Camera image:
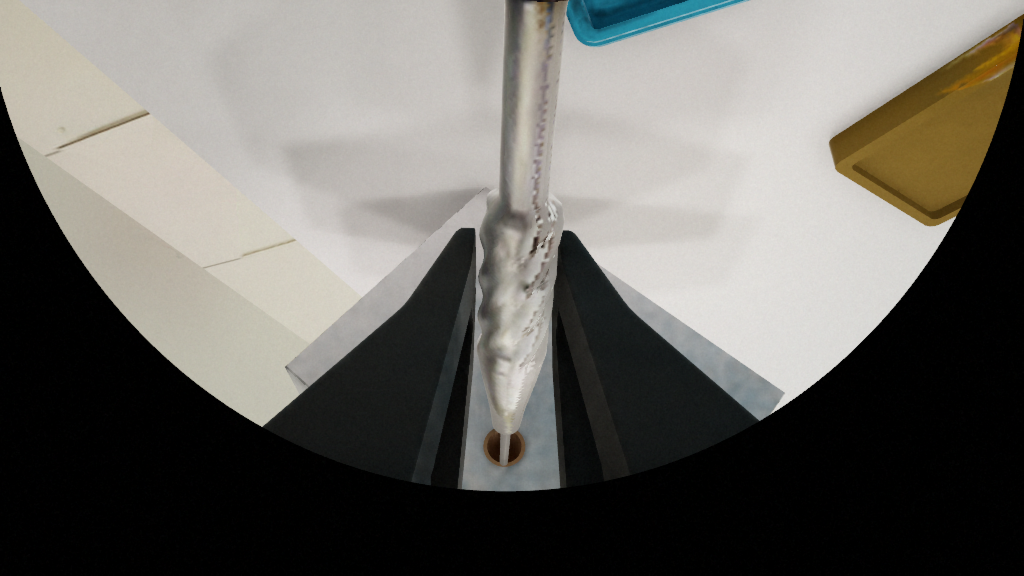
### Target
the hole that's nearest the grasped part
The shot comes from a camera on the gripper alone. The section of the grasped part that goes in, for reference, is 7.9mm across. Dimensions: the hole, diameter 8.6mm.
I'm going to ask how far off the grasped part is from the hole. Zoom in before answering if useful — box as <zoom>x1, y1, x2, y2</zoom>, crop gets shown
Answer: <zoom>430, 390, 580, 540</zoom>
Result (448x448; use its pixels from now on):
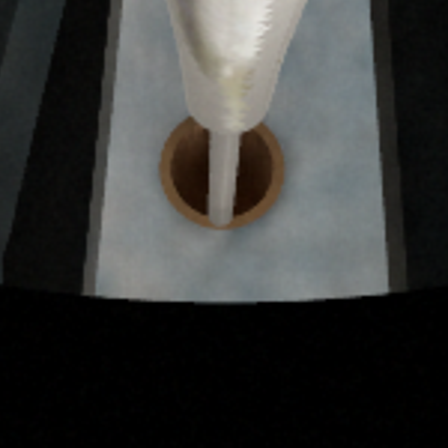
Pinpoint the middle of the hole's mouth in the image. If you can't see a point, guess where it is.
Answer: (222, 167)
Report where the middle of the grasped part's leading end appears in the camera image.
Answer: (220, 215)
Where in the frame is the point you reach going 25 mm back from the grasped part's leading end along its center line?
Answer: (231, 46)
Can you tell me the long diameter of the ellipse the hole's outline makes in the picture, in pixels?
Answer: 103 px
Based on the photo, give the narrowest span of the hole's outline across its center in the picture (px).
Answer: 98 px
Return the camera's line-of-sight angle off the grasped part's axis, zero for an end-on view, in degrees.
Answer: 29°
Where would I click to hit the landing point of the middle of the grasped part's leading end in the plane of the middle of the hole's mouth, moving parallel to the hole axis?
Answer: (219, 223)
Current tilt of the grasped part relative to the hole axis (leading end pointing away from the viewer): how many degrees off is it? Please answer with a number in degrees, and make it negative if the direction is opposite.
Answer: -11
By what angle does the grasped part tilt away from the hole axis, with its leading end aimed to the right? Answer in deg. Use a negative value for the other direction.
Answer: 0
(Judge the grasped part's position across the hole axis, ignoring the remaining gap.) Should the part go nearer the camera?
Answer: No
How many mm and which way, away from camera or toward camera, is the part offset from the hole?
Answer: 4.8 mm toward the camera.
